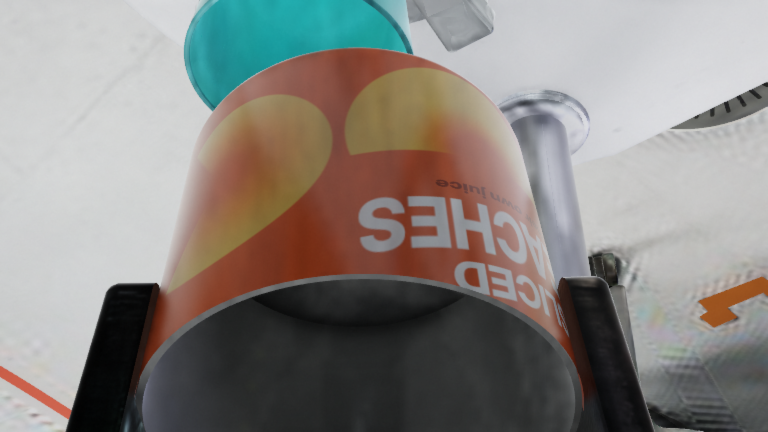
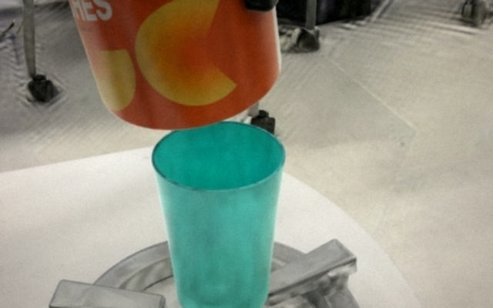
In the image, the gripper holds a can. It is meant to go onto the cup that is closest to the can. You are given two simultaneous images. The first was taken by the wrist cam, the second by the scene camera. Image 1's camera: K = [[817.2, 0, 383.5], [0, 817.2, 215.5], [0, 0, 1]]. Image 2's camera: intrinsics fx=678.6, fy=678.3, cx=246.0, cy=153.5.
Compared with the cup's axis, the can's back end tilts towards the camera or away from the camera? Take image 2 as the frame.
towards
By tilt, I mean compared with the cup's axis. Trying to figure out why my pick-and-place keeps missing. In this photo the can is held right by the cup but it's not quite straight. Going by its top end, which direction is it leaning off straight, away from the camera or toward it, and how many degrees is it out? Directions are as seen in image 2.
Toward the camera, 9°
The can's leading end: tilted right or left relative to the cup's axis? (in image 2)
right
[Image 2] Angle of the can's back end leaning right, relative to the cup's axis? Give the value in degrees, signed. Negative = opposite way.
-8
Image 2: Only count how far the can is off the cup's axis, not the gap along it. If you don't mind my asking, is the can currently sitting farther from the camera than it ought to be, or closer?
farther
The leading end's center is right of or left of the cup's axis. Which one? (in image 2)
left
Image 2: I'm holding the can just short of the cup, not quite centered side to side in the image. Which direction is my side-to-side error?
Leftward.
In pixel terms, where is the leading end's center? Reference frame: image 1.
(358, 190)
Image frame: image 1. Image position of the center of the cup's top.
(300, 72)
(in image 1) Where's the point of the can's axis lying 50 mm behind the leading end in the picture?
(360, 401)
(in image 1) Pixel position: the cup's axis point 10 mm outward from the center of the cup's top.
(296, 106)
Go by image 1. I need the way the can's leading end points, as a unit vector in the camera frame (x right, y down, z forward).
[-0.03, -0.66, 0.75]
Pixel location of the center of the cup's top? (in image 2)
(218, 152)
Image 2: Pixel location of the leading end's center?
(190, 73)
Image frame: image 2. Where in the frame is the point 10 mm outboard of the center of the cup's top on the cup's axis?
(218, 128)
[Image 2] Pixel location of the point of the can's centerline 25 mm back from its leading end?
(177, 11)
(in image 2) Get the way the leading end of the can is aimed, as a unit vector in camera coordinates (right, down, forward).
[0.13, 0.74, 0.66]
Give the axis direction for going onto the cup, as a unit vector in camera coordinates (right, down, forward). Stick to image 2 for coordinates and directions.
[0.00, 0.85, 0.53]
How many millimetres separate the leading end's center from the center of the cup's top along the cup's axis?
27 mm
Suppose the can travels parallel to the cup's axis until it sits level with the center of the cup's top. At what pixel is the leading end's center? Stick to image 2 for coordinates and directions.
(193, 137)
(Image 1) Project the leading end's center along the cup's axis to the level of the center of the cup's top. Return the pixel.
(363, 94)
